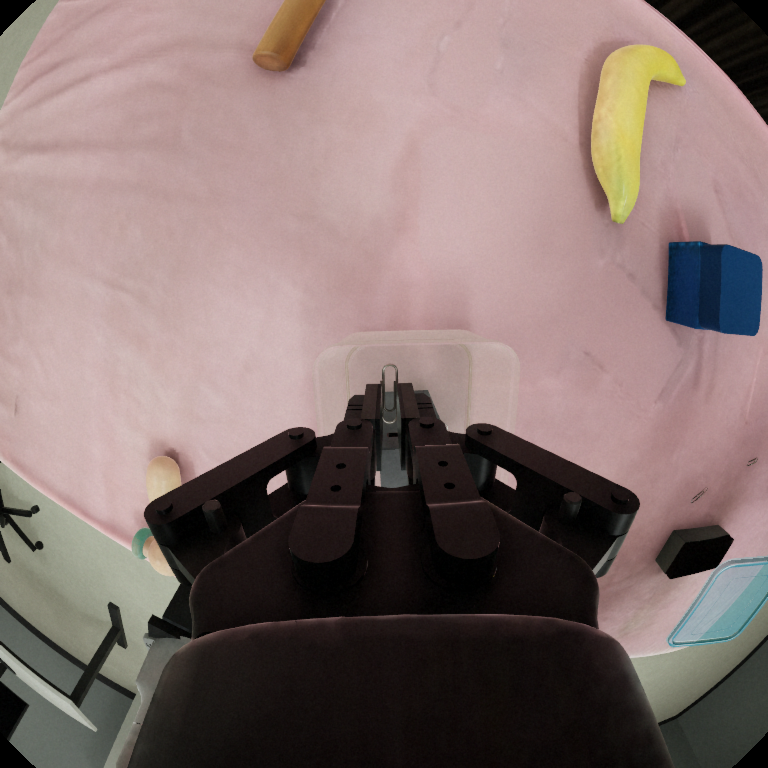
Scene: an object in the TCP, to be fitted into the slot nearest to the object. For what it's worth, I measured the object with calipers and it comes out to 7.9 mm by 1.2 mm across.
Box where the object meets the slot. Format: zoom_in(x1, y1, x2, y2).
zoom_in(360, 350, 480, 470)
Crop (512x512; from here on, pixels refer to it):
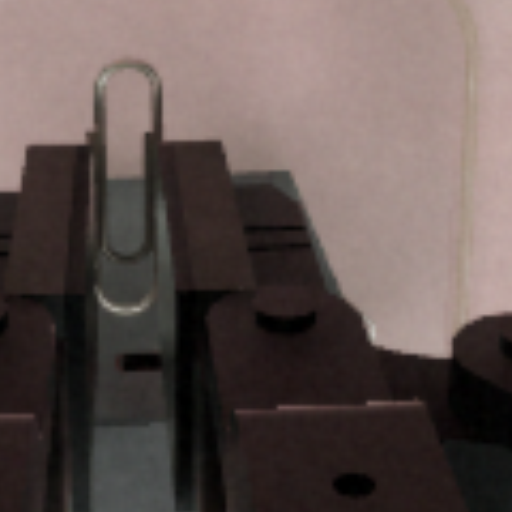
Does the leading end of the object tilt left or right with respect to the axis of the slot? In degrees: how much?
Left, 1°
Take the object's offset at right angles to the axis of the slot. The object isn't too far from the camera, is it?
No, it isn't.
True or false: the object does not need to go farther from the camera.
False
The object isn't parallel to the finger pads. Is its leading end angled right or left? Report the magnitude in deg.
0°
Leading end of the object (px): (127, 314)
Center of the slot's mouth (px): (168, 360)
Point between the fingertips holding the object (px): (126, 257)
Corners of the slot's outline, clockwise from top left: (118, 354), (216, 349), (220, 366), (119, 371)
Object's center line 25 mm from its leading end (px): (123, 91)
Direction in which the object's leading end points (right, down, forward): [0.02, 0.95, 0.32]
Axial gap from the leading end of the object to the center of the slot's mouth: 9.2 mm
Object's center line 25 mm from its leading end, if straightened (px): (119, 89)
